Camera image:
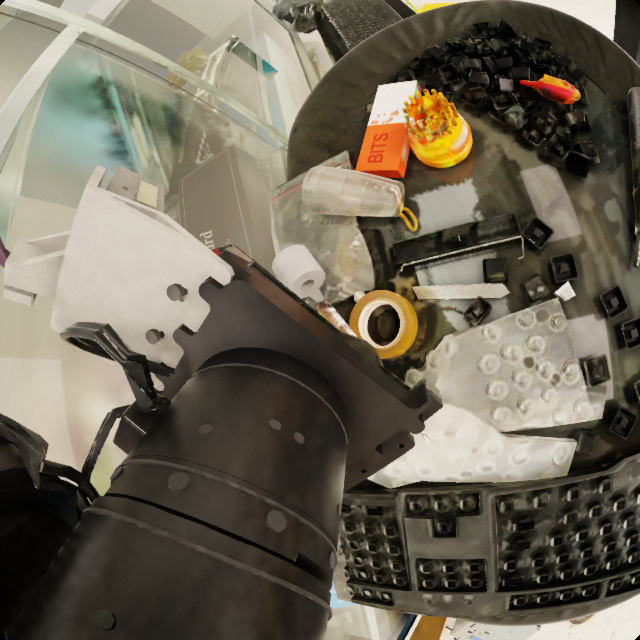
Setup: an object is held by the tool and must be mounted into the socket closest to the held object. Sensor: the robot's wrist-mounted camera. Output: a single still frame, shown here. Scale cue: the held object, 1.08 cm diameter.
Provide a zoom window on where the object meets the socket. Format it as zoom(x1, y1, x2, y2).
zoom(250, 220, 350, 320)
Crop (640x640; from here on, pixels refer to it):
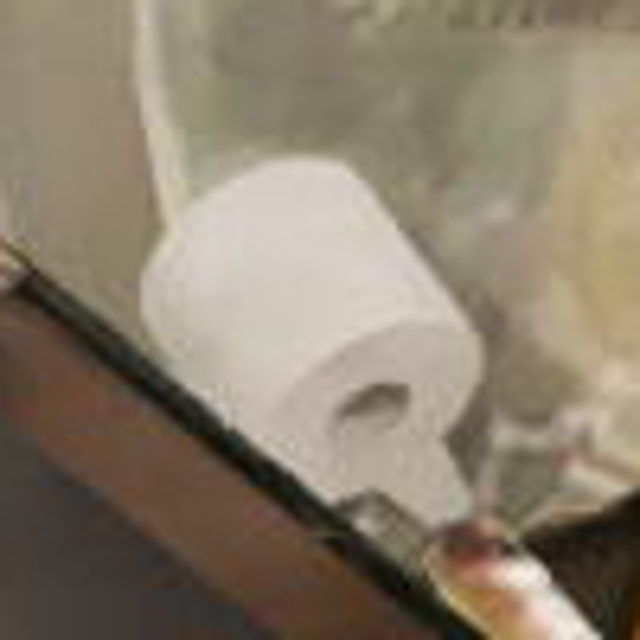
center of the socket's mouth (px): [366, 416]
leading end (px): [457, 542]
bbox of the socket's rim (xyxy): [322, 381, 409, 451]
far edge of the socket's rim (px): [380, 437]
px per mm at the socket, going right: 8.4
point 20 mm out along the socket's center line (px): [451, 541]
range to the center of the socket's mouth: 23.5 cm
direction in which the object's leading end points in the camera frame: [-0.55, -0.72, 0.42]
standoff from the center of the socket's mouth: 24.2 mm
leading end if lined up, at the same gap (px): [469, 569]
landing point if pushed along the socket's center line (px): [351, 386]
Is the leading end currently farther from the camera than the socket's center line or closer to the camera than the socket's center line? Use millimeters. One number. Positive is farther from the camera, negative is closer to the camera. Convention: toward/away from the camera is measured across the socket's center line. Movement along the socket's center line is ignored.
-7.4
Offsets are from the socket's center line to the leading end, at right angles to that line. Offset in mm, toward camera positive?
7.4 mm
